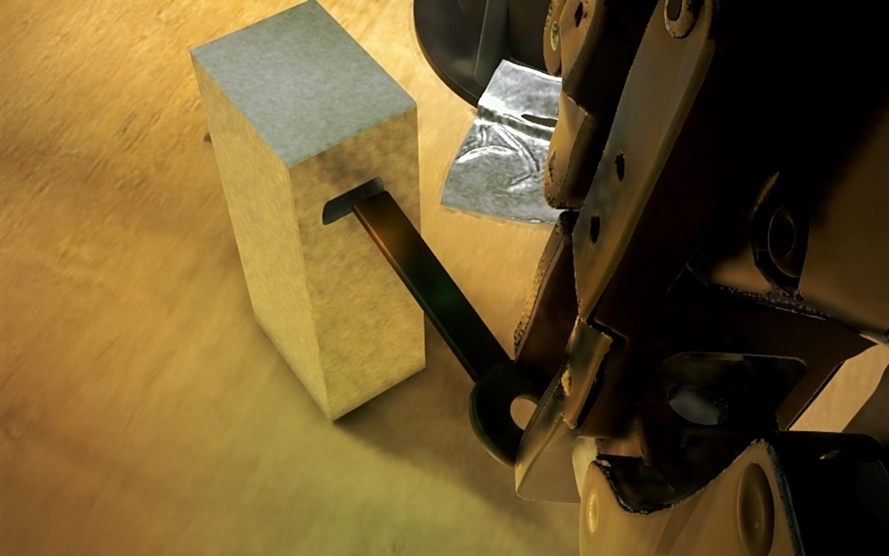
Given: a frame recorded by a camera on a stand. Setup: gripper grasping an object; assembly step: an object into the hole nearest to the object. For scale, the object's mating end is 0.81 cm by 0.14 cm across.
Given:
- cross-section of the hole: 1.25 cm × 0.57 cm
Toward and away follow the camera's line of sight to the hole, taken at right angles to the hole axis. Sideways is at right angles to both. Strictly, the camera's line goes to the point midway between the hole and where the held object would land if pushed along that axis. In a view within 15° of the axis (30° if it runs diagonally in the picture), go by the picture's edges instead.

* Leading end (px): (367, 196)
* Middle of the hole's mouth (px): (353, 200)
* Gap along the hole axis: 2 mm
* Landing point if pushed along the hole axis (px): (361, 189)
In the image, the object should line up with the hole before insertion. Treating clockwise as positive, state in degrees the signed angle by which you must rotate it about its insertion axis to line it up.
-13°
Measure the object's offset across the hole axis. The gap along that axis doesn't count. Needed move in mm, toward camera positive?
-1 mm
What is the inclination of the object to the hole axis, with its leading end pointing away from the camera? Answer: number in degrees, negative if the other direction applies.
-17
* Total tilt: 18 degrees
